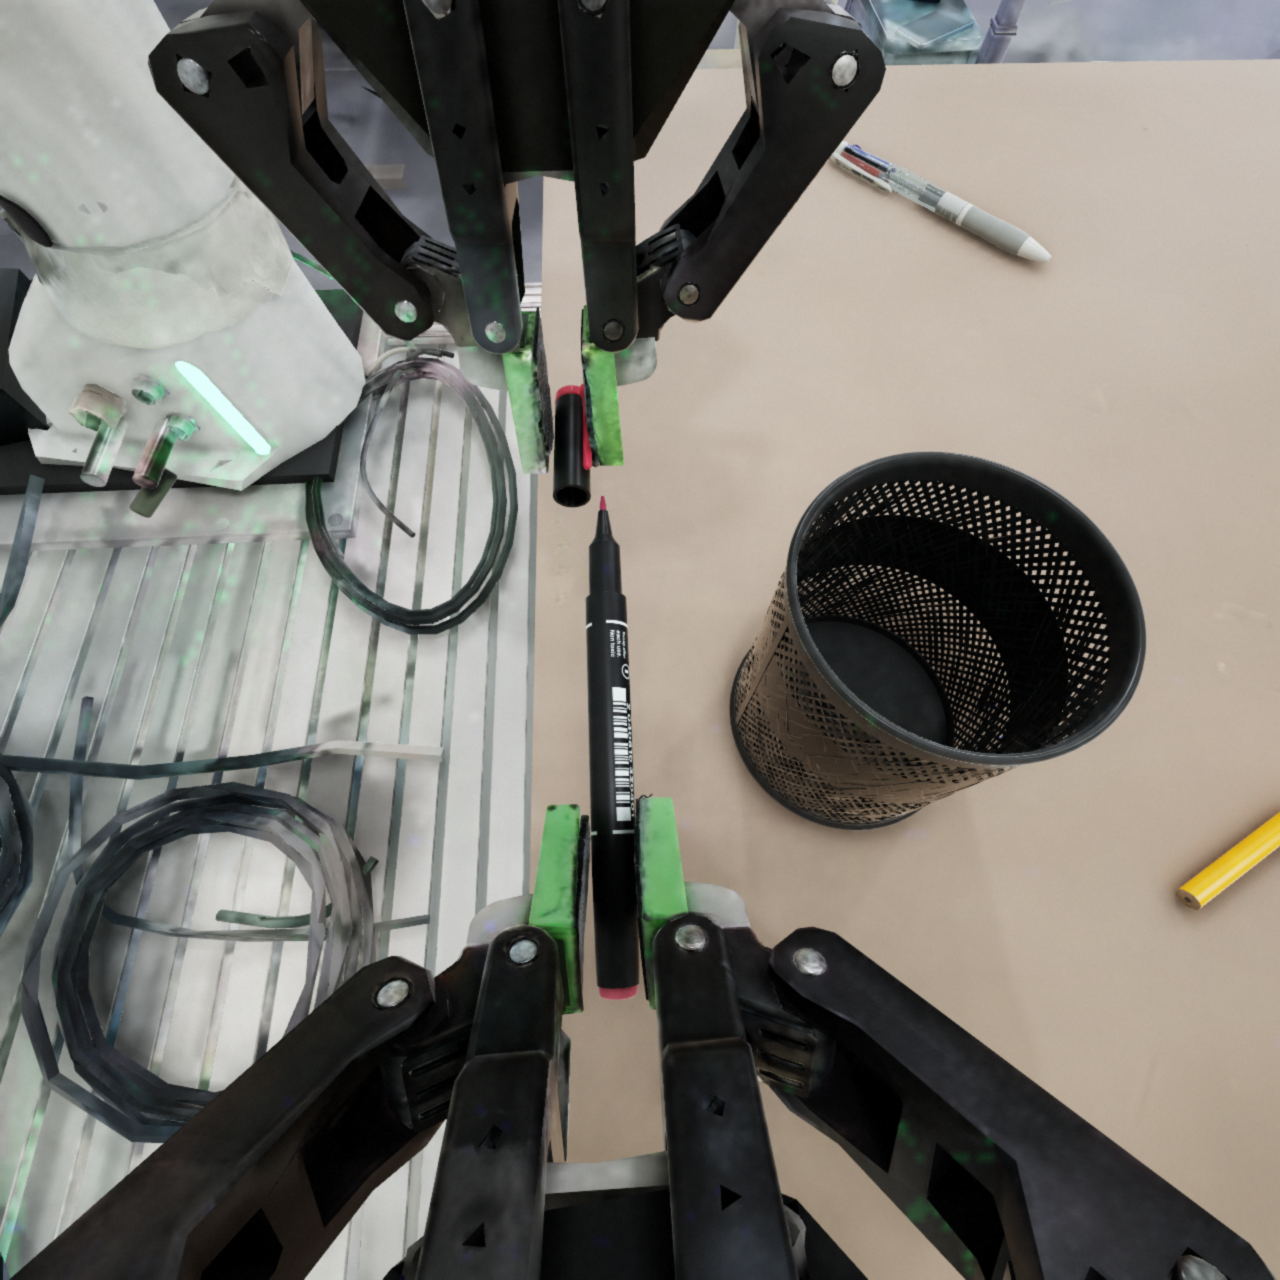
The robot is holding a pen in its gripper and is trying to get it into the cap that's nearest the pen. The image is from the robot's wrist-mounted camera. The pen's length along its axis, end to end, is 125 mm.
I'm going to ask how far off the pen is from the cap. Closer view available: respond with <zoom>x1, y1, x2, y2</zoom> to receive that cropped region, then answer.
<zoom>520, 450, 680, 610</zoom>
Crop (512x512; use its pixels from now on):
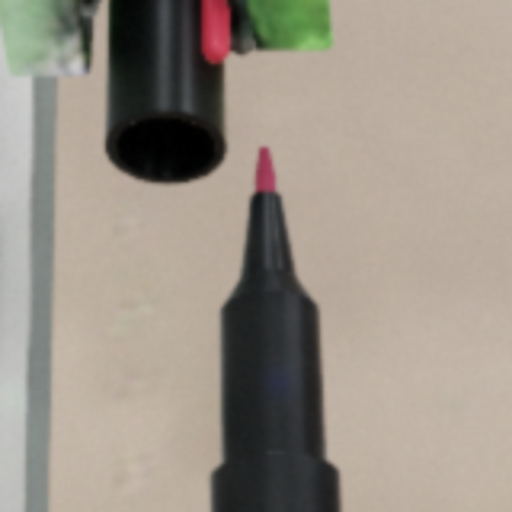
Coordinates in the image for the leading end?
x=264, y=147
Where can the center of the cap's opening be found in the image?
x=165, y=148
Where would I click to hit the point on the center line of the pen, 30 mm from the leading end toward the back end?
x=274, y=466
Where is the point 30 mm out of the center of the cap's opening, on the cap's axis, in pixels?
x=165, y=444
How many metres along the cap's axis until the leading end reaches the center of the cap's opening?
0.0029 m
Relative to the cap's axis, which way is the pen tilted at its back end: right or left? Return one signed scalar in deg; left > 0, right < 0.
-1
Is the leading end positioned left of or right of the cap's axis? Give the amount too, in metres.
right, 0.0087 m
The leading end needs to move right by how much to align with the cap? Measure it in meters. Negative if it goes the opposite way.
-0.0087
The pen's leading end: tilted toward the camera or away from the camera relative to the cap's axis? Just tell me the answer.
toward
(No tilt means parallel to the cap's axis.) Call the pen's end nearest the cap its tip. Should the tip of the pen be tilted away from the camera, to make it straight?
Yes
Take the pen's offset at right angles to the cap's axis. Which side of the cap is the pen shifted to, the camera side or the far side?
The camera side, 4.2 mm.
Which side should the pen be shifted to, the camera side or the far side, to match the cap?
The far side, 4.2 mm.
